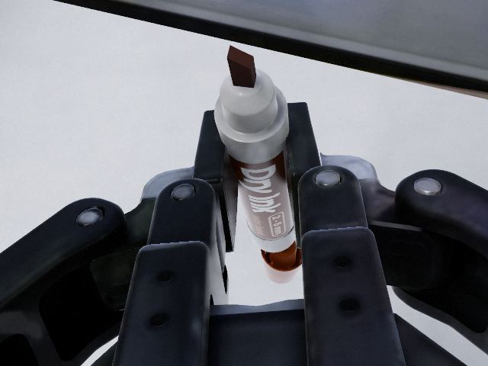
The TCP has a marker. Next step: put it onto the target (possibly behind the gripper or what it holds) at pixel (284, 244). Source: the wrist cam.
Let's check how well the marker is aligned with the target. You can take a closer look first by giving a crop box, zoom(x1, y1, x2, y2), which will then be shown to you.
zoom(230, 190, 330, 290)
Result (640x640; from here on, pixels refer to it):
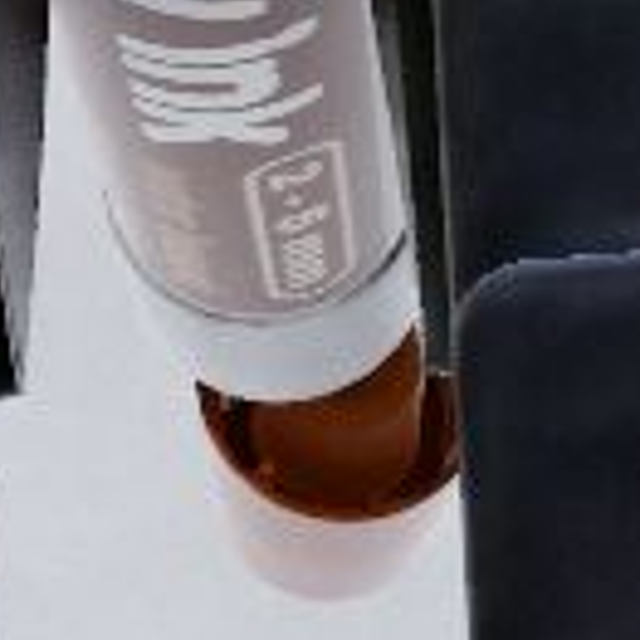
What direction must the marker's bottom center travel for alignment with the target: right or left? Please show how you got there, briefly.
Bottom at x=278, y=257, target at x=348, y=347
Gap along the axis ≈ 1.6 mm
Pushed straight on, it lands at x=277, y=267
Its miss has a component of 79.4 px left
Scale that way ≈ 16.76 px/mm
Offset = 79.4 / 16.76 = 4.7 mm
Final answer: right
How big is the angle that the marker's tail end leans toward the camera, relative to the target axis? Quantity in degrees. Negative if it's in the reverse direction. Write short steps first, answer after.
If it were straight, the marker would be seen about 22° from end-on
It's seen about 18° from end-on
Its tail end leans 22 - 18 = 4° toward the camera, so its bottom points away from the camera
Final answer: 4
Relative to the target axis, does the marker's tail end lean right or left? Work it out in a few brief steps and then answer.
Bottom at x=278, y=257
30 mm back along its center line: x=245, y=85
If it were straight, that would be at x=298, y=47
The difference has a component of 47.2 px left
At about 19.23 px/mm, that's 47.2 / 19.23 = 2.5 mm
Its tail end leans asin(2.5 / 30) = 5° that way, so its bottom points right
Final answer: left
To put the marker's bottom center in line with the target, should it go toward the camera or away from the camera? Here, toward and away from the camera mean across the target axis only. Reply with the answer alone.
toward
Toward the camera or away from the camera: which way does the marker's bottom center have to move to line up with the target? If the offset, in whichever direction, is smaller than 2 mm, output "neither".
toward
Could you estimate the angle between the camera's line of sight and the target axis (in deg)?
20
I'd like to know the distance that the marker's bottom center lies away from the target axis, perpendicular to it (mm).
6.5
